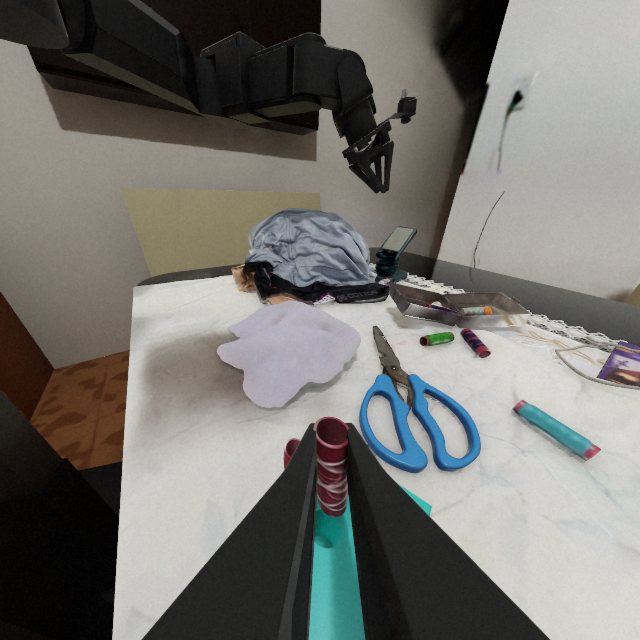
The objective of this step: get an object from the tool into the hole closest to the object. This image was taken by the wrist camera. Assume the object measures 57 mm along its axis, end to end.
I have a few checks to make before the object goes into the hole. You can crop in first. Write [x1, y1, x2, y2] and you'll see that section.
[260, 400, 430, 570]
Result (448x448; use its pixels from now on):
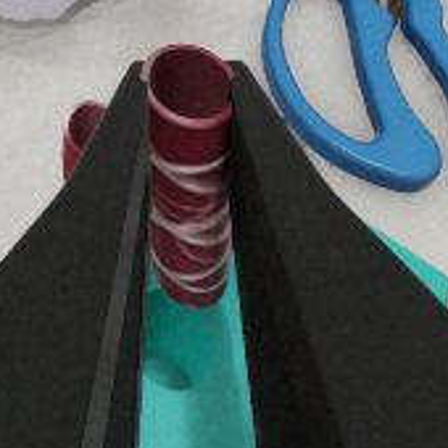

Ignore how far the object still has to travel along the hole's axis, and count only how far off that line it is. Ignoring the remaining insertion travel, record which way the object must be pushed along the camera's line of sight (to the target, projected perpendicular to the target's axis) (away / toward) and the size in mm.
Toward, 7.8 mm

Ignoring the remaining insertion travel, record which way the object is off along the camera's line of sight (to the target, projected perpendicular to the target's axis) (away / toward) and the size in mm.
Away, 7.8 mm

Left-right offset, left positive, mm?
-2.5 mm

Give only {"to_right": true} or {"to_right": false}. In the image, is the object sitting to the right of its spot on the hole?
{"to_right": true}

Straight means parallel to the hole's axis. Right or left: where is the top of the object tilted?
left

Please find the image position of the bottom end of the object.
[190, 265]

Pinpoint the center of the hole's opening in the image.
[169, 337]

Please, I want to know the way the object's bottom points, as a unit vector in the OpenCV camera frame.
[0.03, 0.88, 0.48]

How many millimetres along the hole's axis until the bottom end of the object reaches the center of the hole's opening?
10.9 mm

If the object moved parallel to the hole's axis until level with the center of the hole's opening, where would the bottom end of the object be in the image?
[187, 291]

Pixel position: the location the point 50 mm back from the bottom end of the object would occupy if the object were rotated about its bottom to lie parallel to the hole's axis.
[207, 110]

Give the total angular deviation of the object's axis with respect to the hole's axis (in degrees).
3°
